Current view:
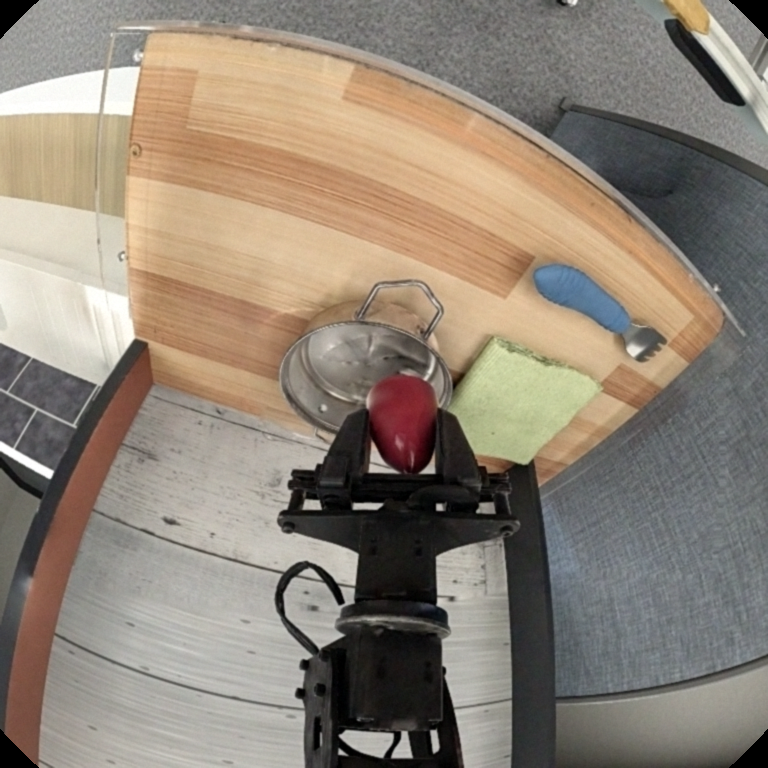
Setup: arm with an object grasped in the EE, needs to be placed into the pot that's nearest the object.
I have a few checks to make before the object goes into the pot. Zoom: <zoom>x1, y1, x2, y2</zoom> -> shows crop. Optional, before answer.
<zoom>190, 200, 590, 600</zoom>
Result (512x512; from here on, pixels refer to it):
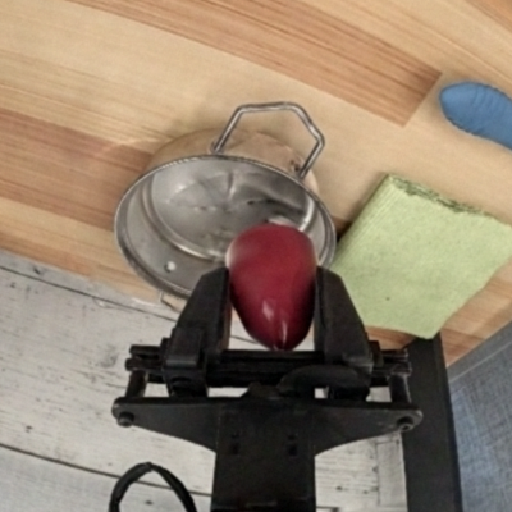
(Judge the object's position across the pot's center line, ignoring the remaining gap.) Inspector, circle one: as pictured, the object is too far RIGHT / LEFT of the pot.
Right
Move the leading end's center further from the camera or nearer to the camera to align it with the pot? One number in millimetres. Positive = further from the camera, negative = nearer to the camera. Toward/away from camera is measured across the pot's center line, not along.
-4.0
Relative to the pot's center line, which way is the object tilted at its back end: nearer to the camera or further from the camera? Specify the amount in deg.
Nearer, 5°
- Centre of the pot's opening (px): (224, 246)
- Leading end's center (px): (272, 259)
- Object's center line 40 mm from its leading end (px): (271, 333)
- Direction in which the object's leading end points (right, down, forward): [0.05, -0.67, 0.74]
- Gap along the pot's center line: 2.4 mm
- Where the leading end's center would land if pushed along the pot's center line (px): (272, 255)
